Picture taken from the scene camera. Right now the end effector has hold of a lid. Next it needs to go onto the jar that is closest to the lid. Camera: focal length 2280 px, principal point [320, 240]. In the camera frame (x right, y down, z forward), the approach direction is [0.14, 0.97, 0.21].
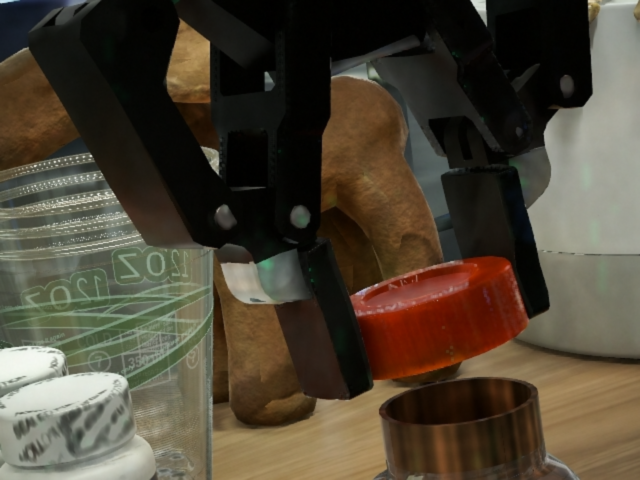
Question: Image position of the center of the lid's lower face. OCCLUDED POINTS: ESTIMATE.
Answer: [437, 347]

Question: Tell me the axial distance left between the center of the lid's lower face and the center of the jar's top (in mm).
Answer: 12.1 mm

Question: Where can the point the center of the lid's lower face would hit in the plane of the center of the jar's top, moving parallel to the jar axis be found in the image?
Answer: [444, 397]

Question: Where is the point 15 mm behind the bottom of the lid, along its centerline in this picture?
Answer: [419, 286]

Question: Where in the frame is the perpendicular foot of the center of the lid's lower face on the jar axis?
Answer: [451, 350]

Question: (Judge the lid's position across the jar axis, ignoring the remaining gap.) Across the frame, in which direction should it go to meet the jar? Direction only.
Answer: right

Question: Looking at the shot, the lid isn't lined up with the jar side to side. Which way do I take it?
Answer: Right

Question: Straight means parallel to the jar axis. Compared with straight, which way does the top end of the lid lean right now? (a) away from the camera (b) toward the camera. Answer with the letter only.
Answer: a

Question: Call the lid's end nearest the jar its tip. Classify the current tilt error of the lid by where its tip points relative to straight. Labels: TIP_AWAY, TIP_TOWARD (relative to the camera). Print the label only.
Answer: TIP_TOWARD

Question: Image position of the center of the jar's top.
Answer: [458, 401]

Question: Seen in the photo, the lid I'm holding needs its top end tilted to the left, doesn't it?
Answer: No

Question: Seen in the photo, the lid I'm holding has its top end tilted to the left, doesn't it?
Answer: Yes

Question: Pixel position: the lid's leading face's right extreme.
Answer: [529, 321]

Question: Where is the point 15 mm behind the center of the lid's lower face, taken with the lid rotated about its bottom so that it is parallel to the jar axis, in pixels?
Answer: [428, 285]

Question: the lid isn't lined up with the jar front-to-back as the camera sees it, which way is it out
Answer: back, away from the camera

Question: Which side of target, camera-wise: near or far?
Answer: Far.
